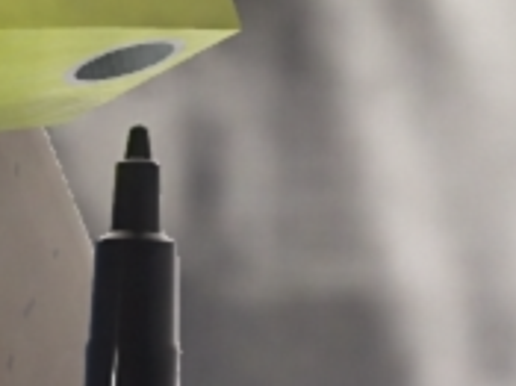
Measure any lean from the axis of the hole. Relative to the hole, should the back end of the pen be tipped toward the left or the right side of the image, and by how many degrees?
Toward the right side, 17 degrees
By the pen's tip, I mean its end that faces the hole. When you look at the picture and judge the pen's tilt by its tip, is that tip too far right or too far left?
The tip is too far right.
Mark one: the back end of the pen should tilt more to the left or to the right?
right
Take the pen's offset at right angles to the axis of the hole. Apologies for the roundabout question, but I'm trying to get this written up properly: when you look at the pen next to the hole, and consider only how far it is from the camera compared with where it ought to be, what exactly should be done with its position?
Move it closer to the camera
